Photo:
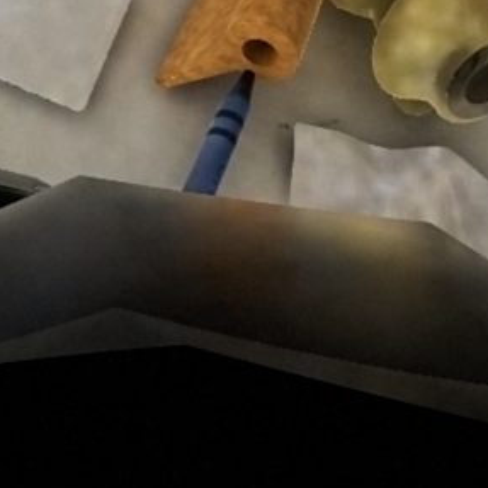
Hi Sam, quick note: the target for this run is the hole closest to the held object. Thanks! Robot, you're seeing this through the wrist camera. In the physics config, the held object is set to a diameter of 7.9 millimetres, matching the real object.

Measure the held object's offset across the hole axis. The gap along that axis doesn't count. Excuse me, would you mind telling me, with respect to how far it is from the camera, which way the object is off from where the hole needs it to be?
Too far from the camera
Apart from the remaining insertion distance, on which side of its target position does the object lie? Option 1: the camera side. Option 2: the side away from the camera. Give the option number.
2
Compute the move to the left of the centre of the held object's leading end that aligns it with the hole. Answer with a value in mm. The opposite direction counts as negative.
-1
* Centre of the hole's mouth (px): [260, 53]
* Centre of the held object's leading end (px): [249, 73]
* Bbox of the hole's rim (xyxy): [242, 39, 278, 66]
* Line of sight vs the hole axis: 49 deg
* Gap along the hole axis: 2 mm
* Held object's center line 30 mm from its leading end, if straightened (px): [213, 158]
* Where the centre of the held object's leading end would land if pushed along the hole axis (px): [252, 67]
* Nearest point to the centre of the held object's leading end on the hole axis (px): [257, 58]
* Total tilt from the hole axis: 0 deg
